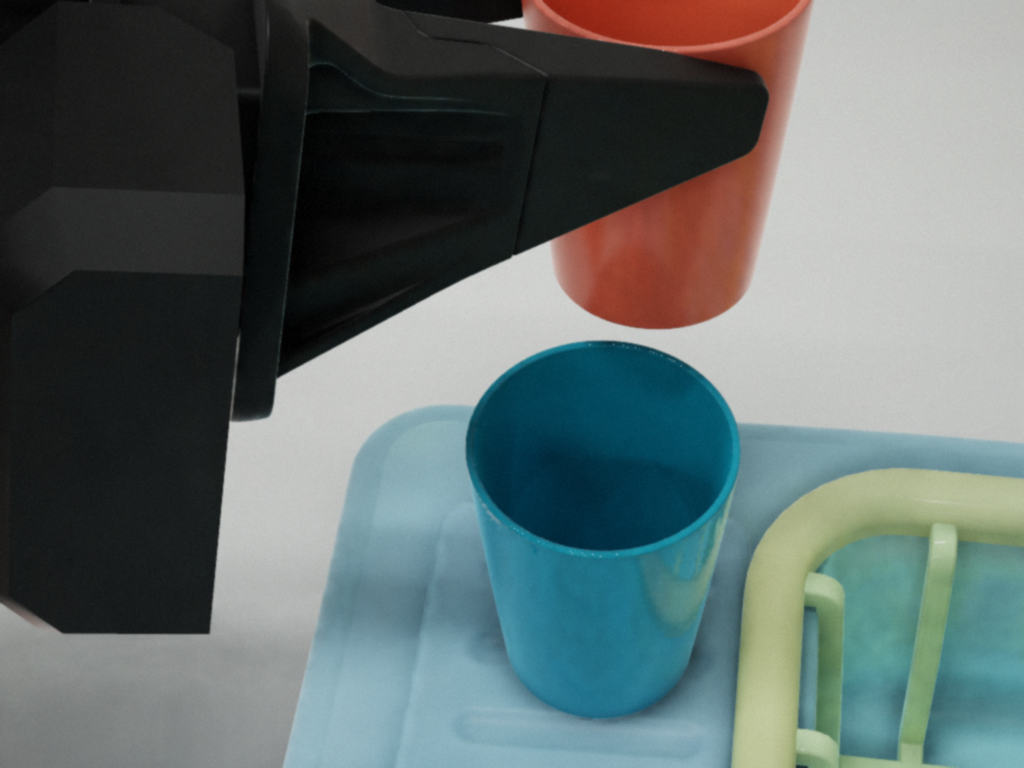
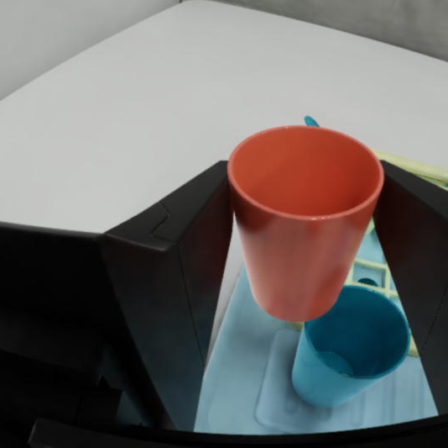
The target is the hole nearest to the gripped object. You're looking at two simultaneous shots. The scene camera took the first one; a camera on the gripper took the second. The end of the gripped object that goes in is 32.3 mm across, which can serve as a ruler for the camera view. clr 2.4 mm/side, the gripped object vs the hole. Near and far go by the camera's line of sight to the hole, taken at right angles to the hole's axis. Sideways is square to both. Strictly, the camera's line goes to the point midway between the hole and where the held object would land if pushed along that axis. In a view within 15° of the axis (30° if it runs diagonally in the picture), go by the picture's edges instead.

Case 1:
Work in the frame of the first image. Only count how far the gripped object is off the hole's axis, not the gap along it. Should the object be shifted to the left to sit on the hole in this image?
Yes
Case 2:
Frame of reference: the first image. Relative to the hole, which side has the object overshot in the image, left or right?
Right
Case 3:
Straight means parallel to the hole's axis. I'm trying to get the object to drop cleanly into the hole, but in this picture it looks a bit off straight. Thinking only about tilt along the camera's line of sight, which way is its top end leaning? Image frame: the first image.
Away from the camera
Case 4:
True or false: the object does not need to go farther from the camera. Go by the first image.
True
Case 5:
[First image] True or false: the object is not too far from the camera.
False
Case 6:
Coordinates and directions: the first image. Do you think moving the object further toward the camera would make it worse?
No
